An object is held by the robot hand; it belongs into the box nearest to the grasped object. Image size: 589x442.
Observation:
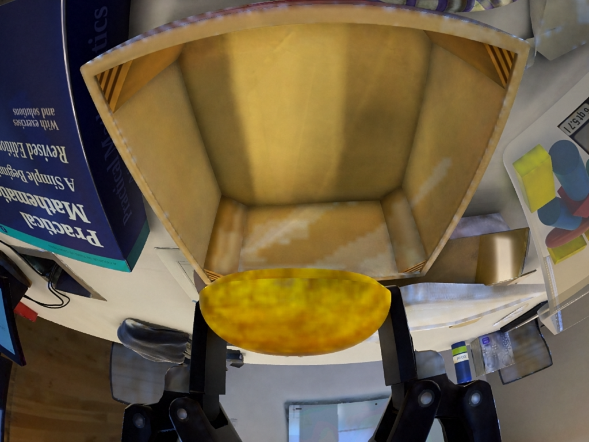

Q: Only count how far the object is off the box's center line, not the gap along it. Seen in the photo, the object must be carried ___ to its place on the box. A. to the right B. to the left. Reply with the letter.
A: A

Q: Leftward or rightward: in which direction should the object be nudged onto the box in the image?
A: Rightward

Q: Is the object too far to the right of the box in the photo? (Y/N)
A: N

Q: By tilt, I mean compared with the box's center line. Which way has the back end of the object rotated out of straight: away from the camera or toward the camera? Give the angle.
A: Away from the camera, 11°

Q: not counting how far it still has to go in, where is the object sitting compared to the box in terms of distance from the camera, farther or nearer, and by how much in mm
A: farther, 23.0 mm
